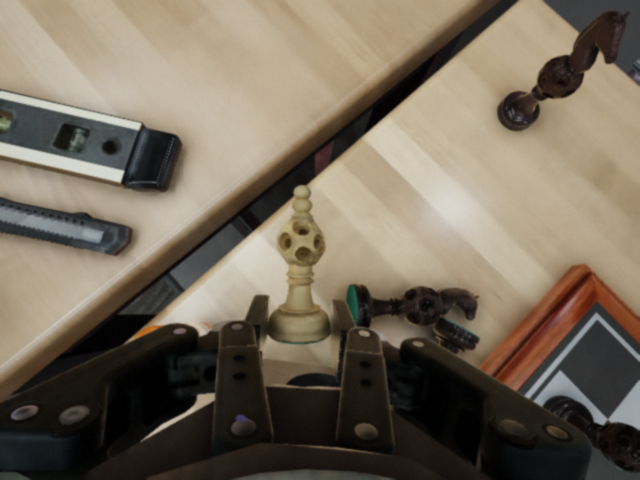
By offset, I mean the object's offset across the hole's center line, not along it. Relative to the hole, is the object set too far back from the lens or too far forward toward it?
Too far forward toward the lens, 6 mm.
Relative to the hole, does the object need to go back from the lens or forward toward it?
Back from the lens, 6 mm.
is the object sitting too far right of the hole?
no
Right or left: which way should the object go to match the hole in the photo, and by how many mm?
Right, 9 mm
